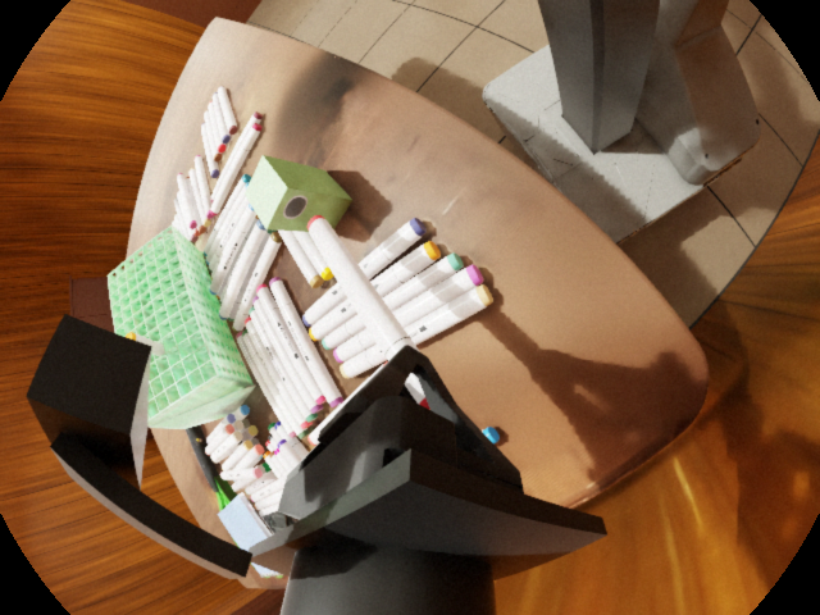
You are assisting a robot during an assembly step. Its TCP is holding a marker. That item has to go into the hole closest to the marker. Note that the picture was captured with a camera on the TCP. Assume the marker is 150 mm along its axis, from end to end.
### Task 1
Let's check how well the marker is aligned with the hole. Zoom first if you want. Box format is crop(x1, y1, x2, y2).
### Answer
crop(230, 140, 390, 300)
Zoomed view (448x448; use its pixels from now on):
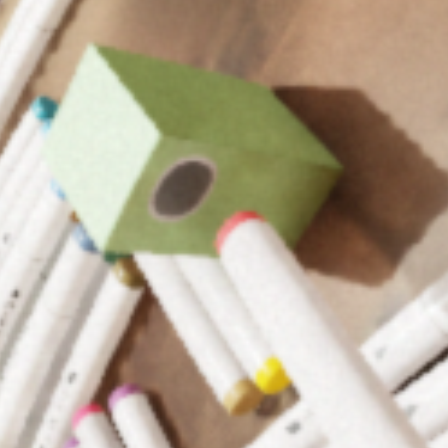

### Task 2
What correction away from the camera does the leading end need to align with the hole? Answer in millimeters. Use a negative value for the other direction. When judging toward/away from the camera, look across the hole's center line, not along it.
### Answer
6.3

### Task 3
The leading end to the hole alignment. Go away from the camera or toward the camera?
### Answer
away

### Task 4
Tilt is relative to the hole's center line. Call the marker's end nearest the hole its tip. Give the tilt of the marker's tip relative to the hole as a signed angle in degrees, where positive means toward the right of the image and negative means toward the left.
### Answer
+4°

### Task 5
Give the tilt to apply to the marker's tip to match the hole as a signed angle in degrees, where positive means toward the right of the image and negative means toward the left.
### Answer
-4°

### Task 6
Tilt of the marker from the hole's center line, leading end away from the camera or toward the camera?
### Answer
away

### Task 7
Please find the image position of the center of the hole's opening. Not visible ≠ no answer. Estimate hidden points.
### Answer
(183, 189)

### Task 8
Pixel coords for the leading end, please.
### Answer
(239, 233)

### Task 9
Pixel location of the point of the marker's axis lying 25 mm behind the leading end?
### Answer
(276, 289)

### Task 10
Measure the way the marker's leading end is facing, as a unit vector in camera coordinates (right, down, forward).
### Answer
[-0.54, -0.71, 0.45]

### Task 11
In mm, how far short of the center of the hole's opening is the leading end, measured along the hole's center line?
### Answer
30.7 mm

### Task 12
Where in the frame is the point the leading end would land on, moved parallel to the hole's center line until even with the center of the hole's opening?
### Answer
(187, 166)
